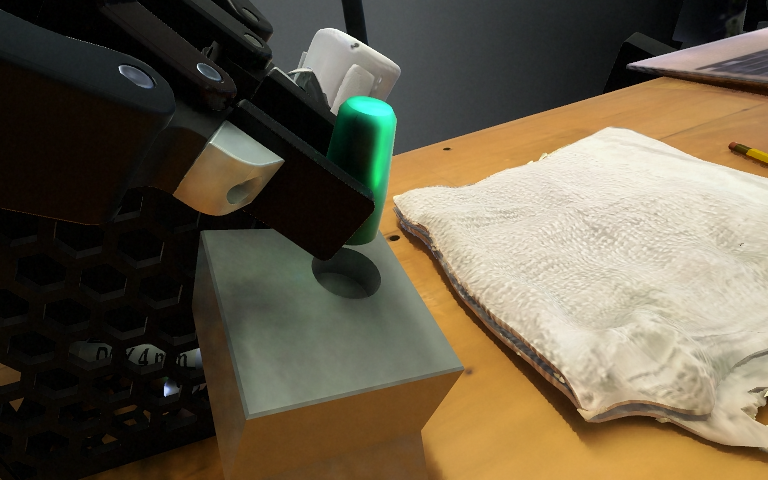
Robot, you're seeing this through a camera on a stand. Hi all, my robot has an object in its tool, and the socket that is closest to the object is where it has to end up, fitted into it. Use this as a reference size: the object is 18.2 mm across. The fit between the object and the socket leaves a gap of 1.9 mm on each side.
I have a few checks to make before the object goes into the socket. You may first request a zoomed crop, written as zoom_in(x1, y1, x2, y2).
zoom_in(210, 0, 510, 300)
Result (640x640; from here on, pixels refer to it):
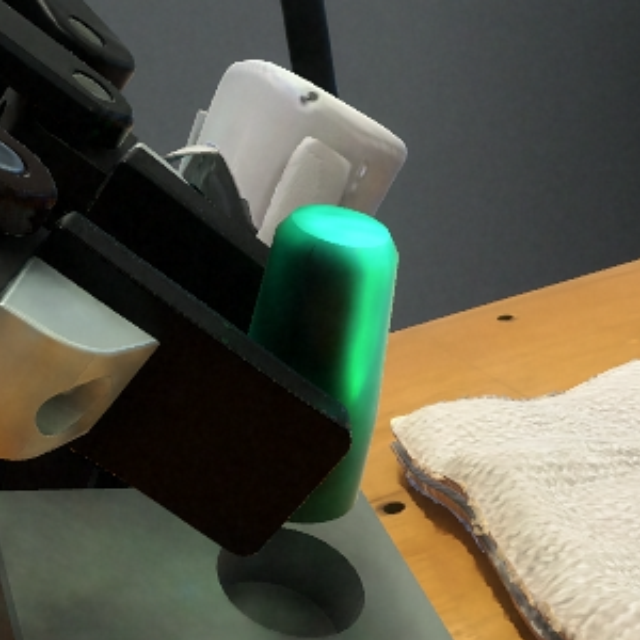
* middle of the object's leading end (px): (291, 480)
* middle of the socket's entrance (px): (292, 579)
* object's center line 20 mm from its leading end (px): (320, 343)
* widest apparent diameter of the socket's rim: 155 px
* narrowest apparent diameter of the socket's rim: 102 px
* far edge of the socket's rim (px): (307, 533)
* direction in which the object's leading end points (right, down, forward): [-0.22, 0.78, 0.58]
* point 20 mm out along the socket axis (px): (334, 469)
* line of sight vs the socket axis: 49°
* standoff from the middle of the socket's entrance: 17.3 mm
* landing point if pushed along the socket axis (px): (257, 575)
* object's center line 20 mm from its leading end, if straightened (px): (337, 349)
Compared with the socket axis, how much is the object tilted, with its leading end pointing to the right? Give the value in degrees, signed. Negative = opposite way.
6
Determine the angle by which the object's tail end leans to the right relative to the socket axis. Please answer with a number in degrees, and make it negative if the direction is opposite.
-6
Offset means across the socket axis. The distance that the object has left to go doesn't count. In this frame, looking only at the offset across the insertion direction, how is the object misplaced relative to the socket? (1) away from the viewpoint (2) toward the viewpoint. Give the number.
2
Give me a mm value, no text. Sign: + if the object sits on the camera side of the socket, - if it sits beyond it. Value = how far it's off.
1.7
